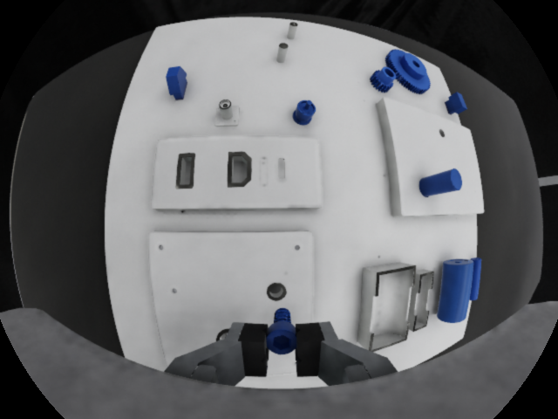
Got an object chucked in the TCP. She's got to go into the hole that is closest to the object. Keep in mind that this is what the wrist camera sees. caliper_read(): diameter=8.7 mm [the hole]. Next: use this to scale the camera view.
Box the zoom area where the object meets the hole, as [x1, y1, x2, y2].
[240, 260, 340, 360]
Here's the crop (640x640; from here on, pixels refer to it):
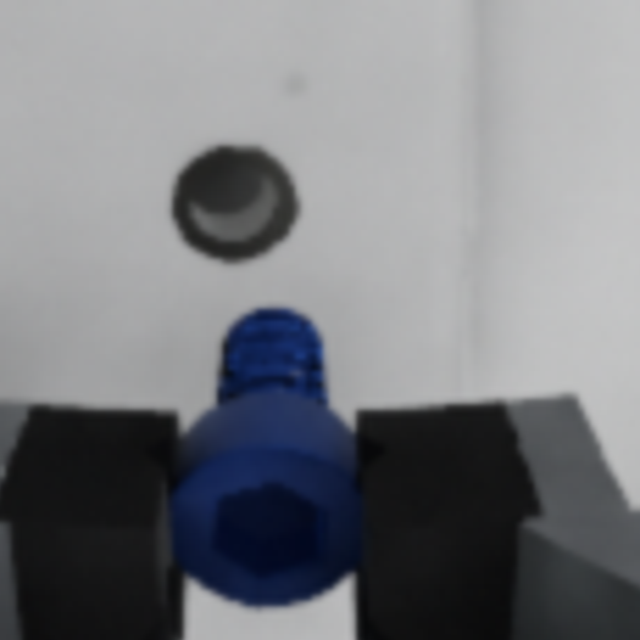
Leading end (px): (272, 349)
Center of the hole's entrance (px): (234, 204)
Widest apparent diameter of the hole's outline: 87 px
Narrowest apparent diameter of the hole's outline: 80 px
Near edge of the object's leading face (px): (256, 306)
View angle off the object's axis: 25°
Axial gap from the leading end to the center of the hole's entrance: 28.2 mm
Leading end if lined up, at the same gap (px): (274, 306)
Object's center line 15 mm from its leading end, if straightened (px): (302, 430)
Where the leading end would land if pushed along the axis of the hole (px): (233, 240)
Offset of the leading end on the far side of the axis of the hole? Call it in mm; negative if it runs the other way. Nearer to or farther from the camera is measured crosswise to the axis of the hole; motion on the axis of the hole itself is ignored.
3.6
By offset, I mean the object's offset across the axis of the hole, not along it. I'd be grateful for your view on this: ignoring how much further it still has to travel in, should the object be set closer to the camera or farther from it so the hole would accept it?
closer
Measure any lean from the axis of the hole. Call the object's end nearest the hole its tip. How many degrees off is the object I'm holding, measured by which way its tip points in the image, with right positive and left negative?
9°
